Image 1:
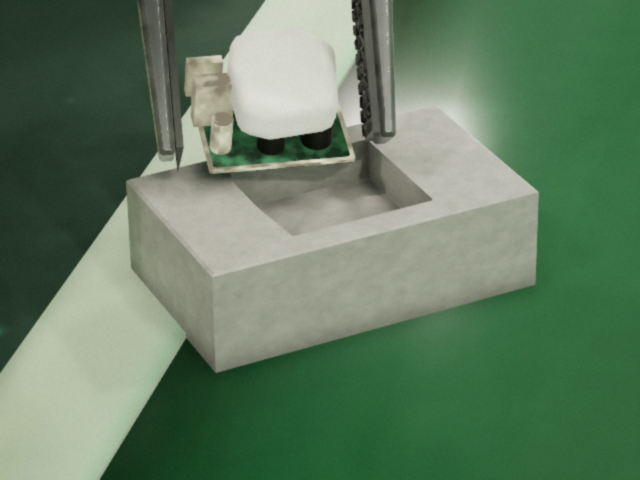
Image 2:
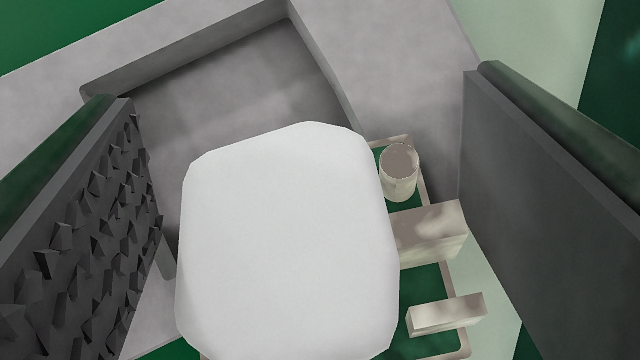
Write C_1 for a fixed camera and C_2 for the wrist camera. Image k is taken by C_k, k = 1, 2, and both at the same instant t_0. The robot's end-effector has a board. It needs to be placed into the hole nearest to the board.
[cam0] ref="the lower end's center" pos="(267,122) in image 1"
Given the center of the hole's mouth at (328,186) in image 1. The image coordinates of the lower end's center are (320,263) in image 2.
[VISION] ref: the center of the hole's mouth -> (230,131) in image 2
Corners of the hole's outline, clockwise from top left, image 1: (225,173), (366,139), (433,200), (287,237)
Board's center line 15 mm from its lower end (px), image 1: (271,83)
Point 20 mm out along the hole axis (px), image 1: (327,122)
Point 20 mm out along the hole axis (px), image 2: (207,107)
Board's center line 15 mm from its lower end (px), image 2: (310,240)
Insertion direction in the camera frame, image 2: [0.01, 0.09, 1.00]
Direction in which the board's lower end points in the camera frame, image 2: [0.10, 0.36, 0.93]
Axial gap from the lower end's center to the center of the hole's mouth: 7.9 mm
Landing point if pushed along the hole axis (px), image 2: (321,261)
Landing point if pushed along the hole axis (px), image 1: (267,147)

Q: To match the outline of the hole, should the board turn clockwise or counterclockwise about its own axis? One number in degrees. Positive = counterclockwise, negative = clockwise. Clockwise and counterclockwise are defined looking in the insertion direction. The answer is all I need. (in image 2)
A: 14

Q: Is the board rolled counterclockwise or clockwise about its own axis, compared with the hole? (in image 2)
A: Clockwise

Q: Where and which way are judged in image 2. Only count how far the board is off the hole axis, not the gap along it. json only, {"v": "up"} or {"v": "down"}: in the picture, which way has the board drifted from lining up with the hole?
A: {"v": "down"}

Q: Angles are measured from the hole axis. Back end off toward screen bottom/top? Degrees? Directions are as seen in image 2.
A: Toward screen top, 16°

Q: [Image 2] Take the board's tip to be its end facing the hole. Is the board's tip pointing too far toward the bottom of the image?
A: Yes

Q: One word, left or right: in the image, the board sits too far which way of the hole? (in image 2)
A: right

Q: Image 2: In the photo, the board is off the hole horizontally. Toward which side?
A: The right side

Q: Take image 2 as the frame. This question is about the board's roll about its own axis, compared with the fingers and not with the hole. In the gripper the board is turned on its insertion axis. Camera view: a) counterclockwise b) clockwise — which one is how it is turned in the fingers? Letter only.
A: a
